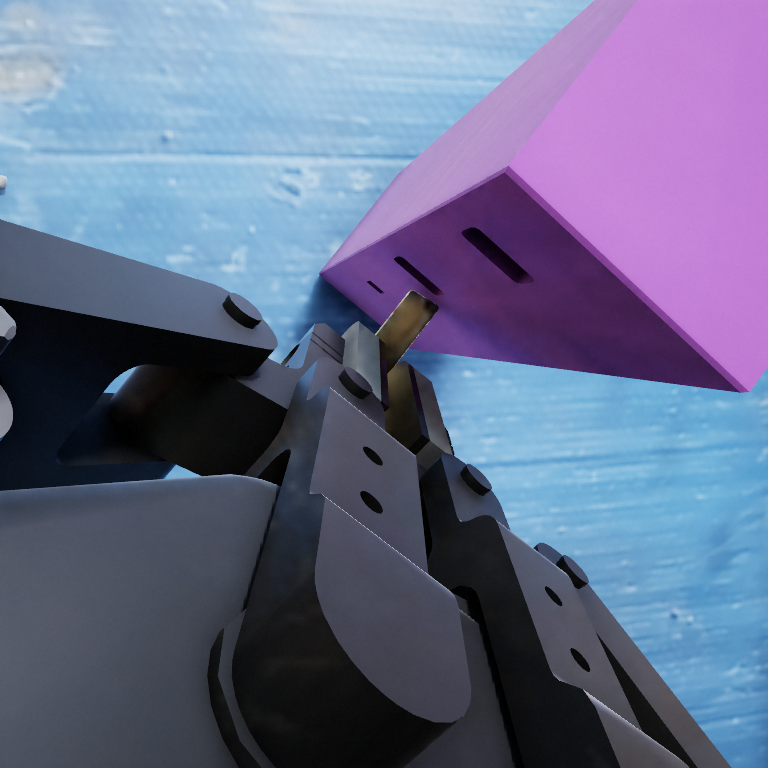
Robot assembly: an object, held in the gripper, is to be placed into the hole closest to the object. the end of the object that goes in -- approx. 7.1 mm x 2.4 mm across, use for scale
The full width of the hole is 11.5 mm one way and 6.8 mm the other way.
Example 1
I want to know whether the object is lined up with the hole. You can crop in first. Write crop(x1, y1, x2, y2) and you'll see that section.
crop(370, 210, 530, 370)
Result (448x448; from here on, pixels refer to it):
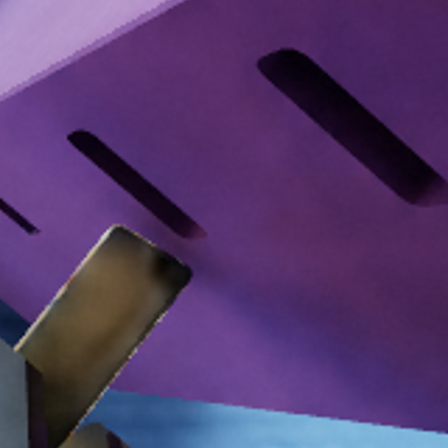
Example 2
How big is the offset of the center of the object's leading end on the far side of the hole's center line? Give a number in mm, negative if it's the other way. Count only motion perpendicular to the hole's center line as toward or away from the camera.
8
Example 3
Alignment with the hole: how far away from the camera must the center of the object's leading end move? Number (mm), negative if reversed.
-8
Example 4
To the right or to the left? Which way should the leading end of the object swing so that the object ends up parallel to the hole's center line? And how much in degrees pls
0 degrees
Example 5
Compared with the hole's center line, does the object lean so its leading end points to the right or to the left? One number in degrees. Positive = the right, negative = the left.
0
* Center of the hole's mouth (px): (136, 185)
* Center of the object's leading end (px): (158, 243)
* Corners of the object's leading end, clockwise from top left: (118, 214), (124, 211), (198, 271), (191, 274)
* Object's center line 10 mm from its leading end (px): (75, 349)
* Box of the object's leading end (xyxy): [118, 211, 198, 274]
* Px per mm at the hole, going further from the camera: 3.2
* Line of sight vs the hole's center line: 77 degrees
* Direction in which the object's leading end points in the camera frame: [0.61, -0.79, 0.08]
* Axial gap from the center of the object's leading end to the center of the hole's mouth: 0 mm
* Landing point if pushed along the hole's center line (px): (162, 238)
